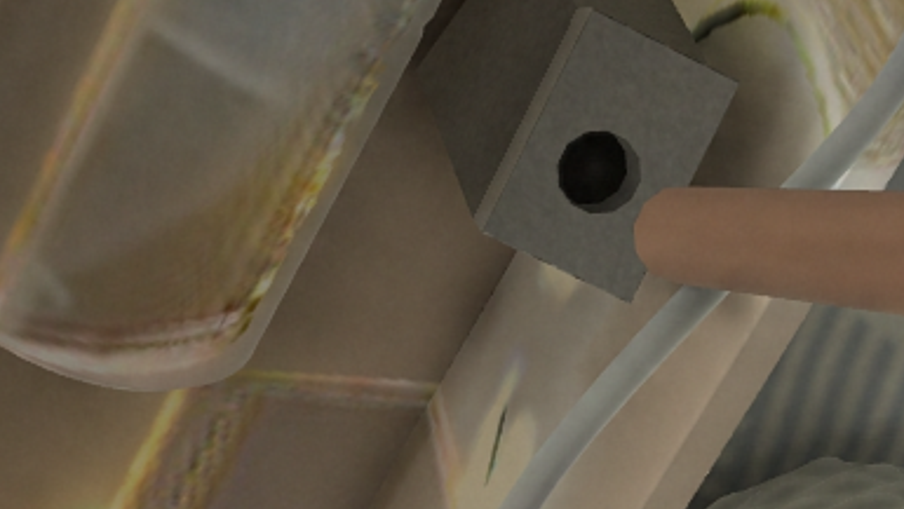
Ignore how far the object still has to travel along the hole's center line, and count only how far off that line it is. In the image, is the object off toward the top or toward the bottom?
Bottom

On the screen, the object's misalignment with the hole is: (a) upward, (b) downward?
(b) downward

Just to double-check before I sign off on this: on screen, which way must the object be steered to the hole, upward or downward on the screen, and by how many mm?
Upward, 1.7 mm

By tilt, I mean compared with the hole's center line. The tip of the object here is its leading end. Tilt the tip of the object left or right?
Right

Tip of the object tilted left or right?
Left

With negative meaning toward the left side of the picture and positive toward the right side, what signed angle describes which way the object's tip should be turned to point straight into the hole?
+10°

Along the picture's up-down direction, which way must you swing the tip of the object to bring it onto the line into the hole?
Upward

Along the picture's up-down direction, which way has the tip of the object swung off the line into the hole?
Downward
